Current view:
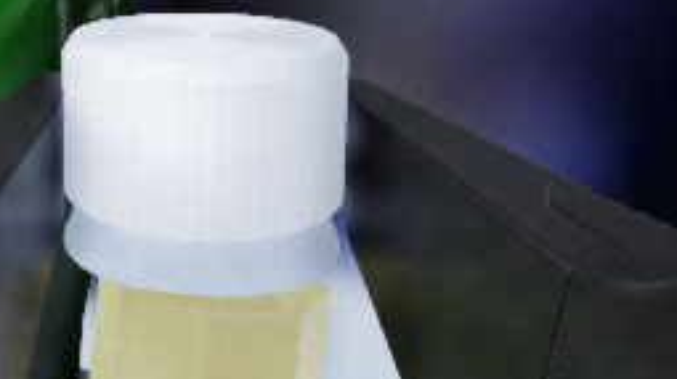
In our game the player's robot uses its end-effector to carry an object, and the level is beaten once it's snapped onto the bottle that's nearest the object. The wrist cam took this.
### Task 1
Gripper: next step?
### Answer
Tilt the object's top 4.5 degrees right and 6.6 degrees farther from the camera, pivoting on its bottom. Shift the object 2.3 mm right and 2.7 mm farther from the camera. Then slide it straight on.
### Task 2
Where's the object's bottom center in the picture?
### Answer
(200, 226)
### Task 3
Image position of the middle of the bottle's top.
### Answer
(212, 269)
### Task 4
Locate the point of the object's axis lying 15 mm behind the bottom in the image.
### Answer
(201, 118)
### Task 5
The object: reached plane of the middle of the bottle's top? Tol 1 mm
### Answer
no
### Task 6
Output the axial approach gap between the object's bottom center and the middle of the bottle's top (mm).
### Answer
6.6
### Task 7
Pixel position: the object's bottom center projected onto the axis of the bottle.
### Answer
(217, 222)
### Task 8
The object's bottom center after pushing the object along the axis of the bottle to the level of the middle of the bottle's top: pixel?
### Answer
(195, 274)
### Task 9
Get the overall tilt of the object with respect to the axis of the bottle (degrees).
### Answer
7.9
